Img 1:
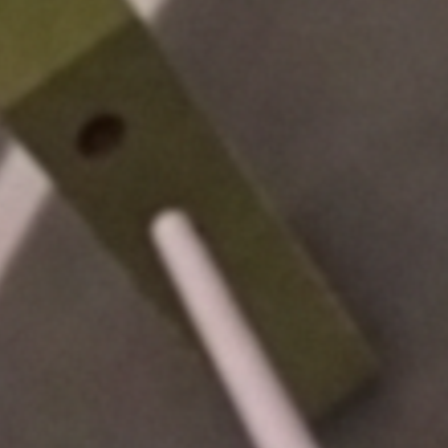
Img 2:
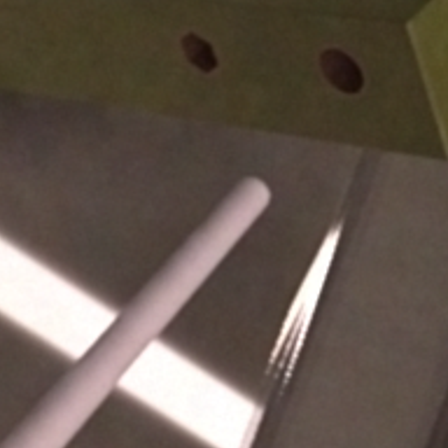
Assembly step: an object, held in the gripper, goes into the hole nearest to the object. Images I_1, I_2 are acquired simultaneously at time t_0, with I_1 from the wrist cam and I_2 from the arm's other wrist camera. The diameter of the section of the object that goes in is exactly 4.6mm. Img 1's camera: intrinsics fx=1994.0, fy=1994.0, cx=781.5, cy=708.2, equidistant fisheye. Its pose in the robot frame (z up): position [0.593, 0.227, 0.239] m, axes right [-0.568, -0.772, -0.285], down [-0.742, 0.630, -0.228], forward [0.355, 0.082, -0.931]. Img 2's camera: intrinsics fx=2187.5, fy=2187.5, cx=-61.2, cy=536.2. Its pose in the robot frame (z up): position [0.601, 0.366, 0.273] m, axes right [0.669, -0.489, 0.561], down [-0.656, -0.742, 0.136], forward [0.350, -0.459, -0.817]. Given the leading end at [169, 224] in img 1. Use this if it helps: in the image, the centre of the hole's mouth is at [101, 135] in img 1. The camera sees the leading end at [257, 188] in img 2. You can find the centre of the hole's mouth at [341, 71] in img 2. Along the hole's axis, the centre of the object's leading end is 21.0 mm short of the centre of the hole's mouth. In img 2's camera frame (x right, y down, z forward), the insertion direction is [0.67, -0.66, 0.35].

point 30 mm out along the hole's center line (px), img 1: [206, 299]
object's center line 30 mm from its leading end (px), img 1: [257, 392]
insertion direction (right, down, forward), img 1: [-0.57, -0.74, 0.36]
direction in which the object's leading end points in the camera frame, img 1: [-0.49, -0.71, 0.51]
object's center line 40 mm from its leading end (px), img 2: [70, 403]
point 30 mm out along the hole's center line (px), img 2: [184, 222]
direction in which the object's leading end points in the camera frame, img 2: [0.57, -0.65, 0.50]
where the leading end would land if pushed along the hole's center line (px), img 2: [366, 82]
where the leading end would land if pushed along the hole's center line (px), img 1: [96, 112]

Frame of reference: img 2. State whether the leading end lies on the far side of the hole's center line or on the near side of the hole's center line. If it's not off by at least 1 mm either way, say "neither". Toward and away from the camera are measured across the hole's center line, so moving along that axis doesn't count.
near side

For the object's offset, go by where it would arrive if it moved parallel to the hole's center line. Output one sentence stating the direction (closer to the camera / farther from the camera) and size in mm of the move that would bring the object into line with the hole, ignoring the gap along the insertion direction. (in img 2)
Move it 2 mm farther from the camera.

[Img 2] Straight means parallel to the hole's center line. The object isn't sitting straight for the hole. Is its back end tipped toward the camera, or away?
Toward

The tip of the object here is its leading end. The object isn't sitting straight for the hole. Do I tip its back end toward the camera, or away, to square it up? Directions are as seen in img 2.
Away
